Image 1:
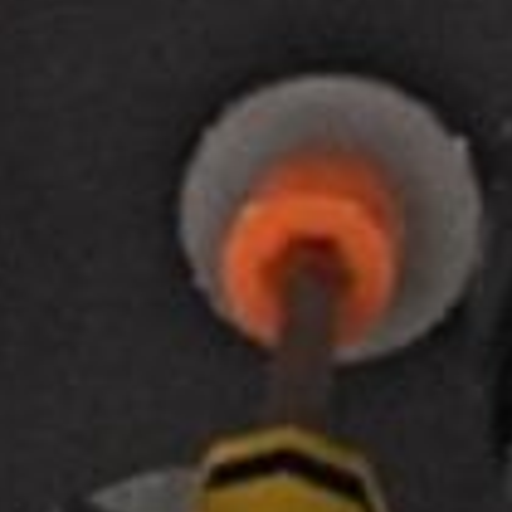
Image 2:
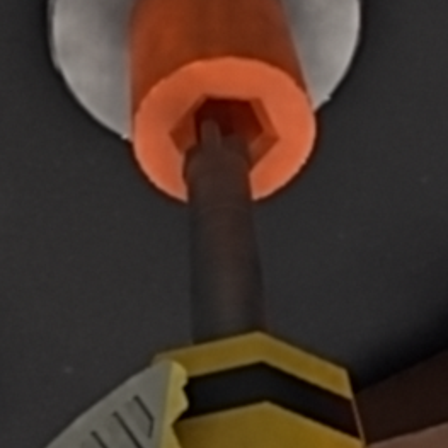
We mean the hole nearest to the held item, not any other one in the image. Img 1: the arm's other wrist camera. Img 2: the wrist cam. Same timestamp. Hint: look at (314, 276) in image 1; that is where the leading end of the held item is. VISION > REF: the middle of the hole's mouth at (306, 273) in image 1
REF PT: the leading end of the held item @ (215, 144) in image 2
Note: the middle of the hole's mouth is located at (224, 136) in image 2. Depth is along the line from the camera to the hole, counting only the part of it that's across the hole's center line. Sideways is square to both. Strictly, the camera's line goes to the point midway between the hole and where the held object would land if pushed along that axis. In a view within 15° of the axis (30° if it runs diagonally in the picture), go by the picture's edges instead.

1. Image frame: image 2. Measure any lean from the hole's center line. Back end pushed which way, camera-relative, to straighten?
Away from the camera.
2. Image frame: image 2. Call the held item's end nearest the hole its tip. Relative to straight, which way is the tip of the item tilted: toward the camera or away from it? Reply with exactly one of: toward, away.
away
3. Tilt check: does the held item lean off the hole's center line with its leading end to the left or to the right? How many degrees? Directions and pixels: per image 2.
2° right
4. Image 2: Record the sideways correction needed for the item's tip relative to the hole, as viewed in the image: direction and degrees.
Left, 2°
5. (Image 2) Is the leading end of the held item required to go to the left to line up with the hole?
No
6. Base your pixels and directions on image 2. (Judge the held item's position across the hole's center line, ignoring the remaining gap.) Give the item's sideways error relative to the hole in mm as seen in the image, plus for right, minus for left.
-1.5 mm
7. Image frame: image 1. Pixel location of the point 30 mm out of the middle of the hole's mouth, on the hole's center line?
(280, 334)
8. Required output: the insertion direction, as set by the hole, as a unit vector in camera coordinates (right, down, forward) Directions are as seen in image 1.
[0.21, -0.06, 0.98]
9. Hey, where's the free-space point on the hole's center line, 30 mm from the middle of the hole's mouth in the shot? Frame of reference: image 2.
(246, 270)
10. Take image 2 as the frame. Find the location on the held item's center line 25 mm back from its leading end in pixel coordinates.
(222, 229)
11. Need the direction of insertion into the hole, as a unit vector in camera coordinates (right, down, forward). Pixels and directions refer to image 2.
[-0.10, -0.50, 0.86]
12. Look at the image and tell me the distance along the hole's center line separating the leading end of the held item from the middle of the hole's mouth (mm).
1.9
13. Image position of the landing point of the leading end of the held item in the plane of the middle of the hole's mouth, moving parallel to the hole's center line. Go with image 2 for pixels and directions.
(214, 136)
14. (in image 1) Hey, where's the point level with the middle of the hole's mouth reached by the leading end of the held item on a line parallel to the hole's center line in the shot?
(315, 273)
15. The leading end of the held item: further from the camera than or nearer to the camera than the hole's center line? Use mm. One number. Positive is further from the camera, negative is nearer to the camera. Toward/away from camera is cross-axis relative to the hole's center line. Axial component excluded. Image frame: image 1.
-0.7
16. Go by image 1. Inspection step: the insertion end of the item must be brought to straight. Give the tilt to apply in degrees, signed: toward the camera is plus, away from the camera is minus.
-8°
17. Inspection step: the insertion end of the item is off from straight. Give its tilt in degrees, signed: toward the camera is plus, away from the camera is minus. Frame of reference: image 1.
8°
